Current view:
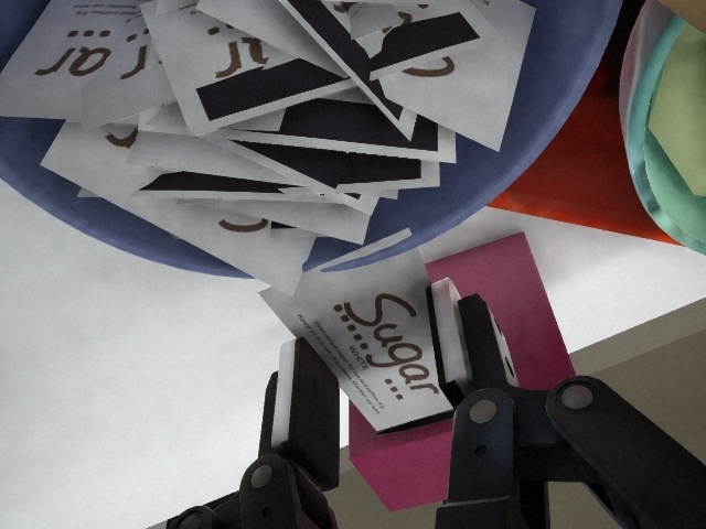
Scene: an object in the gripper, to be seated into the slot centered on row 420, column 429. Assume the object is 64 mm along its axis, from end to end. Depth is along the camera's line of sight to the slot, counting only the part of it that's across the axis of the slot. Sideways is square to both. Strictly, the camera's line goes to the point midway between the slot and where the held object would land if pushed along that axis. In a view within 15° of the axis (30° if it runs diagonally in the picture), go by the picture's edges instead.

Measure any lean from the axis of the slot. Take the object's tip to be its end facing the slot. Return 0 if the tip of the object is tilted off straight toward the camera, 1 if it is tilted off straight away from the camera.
0

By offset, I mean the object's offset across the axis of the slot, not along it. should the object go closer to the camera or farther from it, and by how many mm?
farther from the camera, 7 mm

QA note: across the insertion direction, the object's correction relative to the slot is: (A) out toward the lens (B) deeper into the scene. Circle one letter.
B
